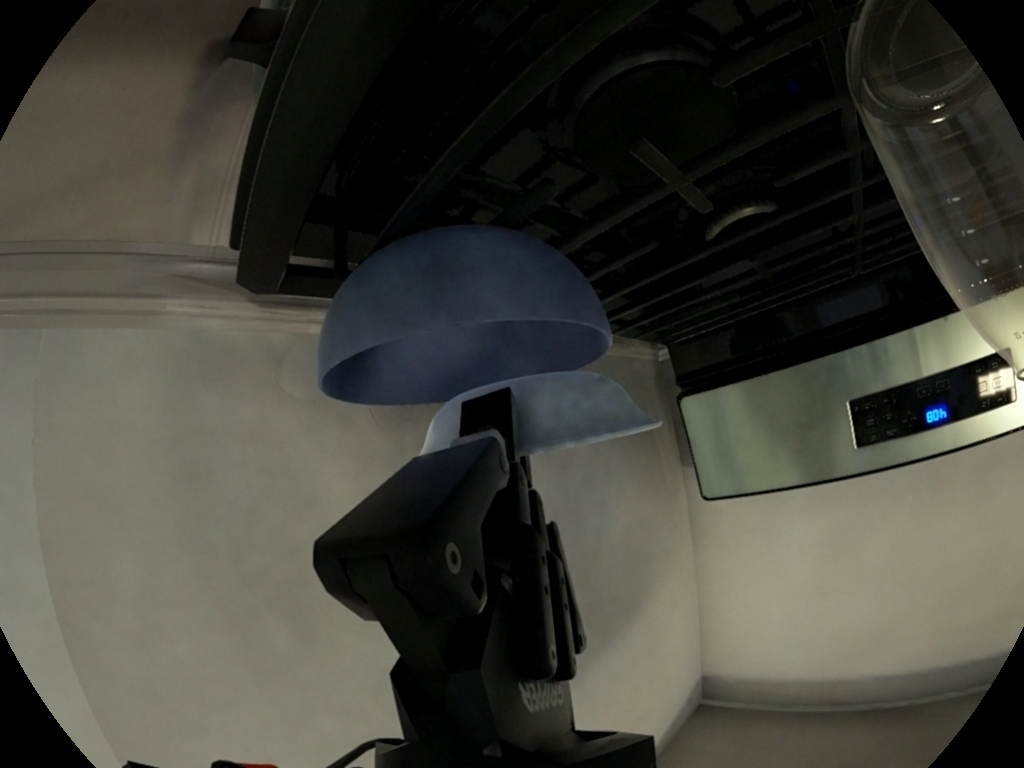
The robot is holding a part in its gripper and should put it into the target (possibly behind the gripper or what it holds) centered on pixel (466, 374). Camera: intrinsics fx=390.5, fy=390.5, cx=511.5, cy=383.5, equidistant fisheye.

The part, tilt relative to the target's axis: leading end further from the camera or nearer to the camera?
nearer
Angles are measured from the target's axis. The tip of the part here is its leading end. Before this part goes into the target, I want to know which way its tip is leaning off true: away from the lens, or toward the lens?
Toward the lens
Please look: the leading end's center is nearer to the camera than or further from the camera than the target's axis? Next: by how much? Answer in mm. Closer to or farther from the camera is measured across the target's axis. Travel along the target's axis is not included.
Hard to tell from this view: probably between 15.0 mm nearer and 4.0 mm nearer. I'd look again from closer, or from another side.
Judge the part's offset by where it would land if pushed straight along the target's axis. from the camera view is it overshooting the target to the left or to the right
to the right
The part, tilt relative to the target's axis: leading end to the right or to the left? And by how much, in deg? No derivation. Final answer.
0°
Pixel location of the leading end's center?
(523, 386)
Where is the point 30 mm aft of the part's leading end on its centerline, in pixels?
(533, 440)
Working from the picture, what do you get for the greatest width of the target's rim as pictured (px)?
291 px
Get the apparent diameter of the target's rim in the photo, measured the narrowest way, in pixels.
73 px
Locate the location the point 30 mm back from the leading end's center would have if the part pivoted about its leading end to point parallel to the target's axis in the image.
(532, 440)
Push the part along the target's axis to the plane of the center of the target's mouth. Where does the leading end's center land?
(518, 361)
